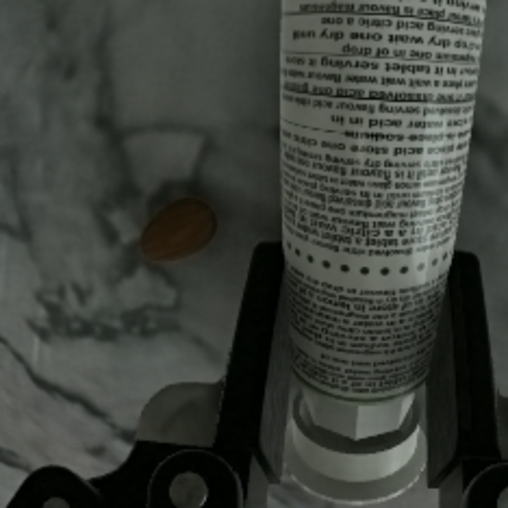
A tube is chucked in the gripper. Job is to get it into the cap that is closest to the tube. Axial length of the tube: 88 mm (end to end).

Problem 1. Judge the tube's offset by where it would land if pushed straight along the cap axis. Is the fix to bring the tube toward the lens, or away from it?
Away from the lens, 1.6 mm.

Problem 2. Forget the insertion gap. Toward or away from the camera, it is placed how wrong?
Too much toward the camera

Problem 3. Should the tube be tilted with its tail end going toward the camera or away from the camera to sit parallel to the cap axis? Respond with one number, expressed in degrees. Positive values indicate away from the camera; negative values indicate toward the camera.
4

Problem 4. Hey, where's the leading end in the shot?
x=357, y=398

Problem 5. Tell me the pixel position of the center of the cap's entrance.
x=356, y=407

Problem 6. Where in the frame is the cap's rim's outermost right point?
x=412, y=410

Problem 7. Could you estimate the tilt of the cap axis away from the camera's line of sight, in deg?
48 degrees

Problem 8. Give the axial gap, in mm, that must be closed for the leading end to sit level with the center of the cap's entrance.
4.1 mm

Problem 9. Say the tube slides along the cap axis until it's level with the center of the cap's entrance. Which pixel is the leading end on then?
x=357, y=412

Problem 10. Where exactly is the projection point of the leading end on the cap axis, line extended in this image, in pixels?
x=357, y=393

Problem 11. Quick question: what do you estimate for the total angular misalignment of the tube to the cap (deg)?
4 degrees
